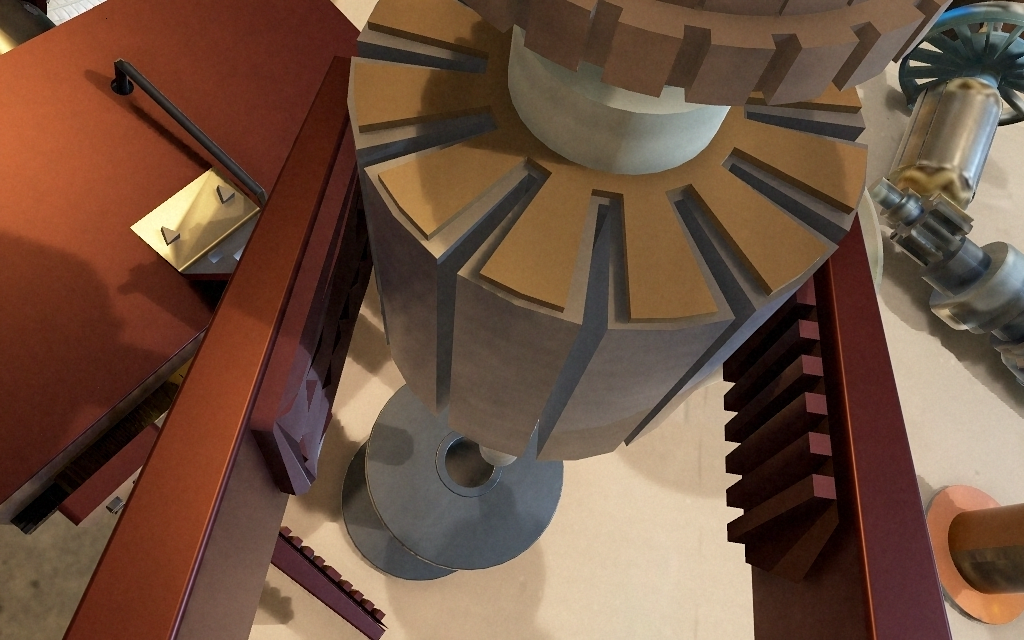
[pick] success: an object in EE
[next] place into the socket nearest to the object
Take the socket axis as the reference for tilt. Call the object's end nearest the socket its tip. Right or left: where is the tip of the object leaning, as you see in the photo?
right
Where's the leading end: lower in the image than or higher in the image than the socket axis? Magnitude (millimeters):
lower, 0.6 mm
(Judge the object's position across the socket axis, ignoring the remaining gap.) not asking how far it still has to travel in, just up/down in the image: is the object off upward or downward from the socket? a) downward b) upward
a
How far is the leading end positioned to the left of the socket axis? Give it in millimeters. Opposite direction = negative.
-1.5
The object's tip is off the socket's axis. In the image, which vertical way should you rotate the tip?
Up
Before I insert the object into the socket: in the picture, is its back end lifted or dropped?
Lifted
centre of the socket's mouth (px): (470, 461)
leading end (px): (499, 447)
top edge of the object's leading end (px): (499, 427)
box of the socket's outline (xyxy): [445, 436, 494, 487]
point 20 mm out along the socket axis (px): (491, 445)
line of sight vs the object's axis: 15.6°
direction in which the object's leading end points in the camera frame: [-0.10, 0.42, 0.90]
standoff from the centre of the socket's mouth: 21.9 mm
